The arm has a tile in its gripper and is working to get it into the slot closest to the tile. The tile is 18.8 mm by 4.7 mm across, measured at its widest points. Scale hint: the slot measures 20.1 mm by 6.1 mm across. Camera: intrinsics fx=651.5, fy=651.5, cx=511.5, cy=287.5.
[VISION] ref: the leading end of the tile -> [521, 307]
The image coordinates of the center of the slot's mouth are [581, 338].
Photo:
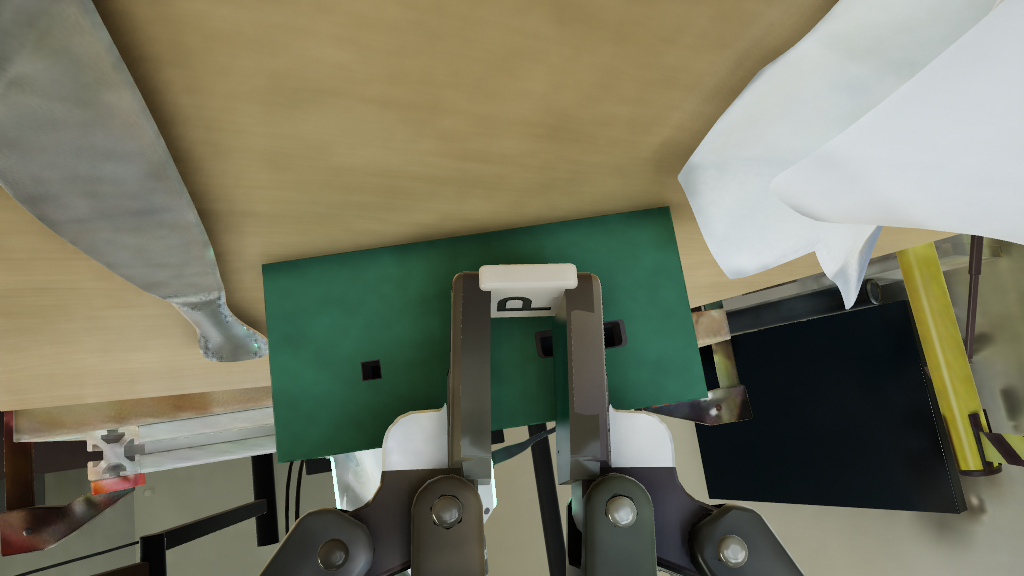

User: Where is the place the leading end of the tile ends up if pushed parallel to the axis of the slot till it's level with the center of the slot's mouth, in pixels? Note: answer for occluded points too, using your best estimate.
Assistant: [520, 321]
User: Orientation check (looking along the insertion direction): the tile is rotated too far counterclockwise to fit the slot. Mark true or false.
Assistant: False
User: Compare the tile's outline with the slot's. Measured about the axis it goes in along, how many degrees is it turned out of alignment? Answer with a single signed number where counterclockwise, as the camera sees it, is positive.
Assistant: -6 degrees
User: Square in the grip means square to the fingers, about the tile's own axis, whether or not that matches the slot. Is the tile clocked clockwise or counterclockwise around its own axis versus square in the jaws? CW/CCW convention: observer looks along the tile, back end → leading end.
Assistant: counterclockwise
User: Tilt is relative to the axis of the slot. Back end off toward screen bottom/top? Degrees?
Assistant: Toward screen top, 10°
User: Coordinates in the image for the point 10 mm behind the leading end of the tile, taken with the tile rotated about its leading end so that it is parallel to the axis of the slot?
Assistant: [522, 299]
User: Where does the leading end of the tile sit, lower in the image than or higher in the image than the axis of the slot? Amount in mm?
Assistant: 4 mm higher
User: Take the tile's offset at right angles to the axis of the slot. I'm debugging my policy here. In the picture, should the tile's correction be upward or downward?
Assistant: Downward
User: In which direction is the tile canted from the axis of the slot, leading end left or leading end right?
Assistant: left
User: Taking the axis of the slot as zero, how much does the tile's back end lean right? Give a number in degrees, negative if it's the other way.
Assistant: 3
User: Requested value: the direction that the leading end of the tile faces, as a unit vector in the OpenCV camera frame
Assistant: [-0.06, 0.36, 0.93]
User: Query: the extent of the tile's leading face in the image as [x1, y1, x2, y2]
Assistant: [478, 296, 565, 319]
